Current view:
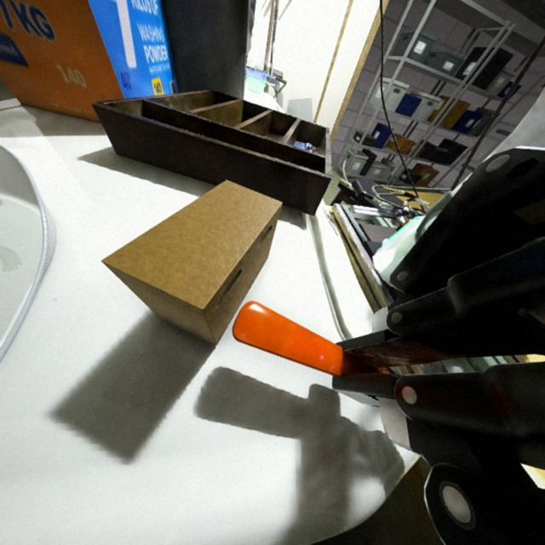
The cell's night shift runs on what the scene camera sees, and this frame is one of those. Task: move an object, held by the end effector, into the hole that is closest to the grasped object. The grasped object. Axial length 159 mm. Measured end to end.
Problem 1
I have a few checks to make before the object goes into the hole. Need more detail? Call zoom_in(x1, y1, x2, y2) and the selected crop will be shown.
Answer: zoom_in(140, 150, 430, 440)
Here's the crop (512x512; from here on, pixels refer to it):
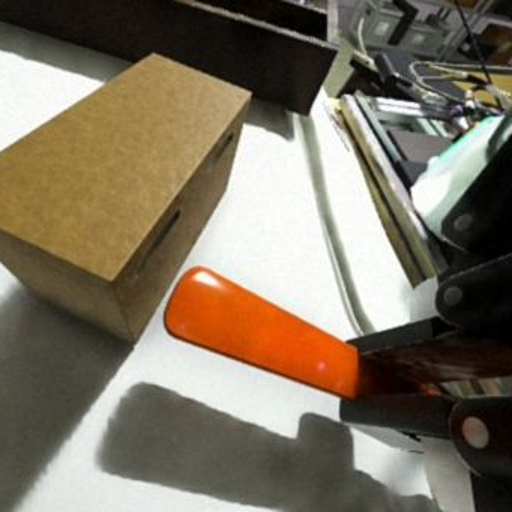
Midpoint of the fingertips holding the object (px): [367, 389]

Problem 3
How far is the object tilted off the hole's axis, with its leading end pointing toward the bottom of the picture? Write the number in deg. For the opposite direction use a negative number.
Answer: 0

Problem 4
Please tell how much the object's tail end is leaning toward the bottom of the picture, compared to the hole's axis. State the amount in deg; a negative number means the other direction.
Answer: 0
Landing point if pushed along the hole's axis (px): [148, 279]
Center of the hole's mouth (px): [159, 240]
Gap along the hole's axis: 8.2 mm
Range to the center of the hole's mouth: 8.1 cm

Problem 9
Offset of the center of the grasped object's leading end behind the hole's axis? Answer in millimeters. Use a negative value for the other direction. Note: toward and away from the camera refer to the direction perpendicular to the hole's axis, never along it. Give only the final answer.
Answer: 8.9

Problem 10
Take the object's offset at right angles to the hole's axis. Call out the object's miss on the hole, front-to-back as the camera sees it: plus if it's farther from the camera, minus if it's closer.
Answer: +8.9 mm

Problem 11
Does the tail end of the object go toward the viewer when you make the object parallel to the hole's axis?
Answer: Yes

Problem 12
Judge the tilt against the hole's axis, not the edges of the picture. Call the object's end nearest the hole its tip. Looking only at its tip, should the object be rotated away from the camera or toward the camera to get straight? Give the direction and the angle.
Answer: Away from the camera, 8°
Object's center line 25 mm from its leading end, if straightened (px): [249, 327]
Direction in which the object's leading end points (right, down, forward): [-0.90, -0.44, -0.05]

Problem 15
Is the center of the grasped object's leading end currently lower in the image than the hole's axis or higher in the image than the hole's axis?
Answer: Lower
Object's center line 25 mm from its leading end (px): [247, 326]
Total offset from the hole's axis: 14.5 mm
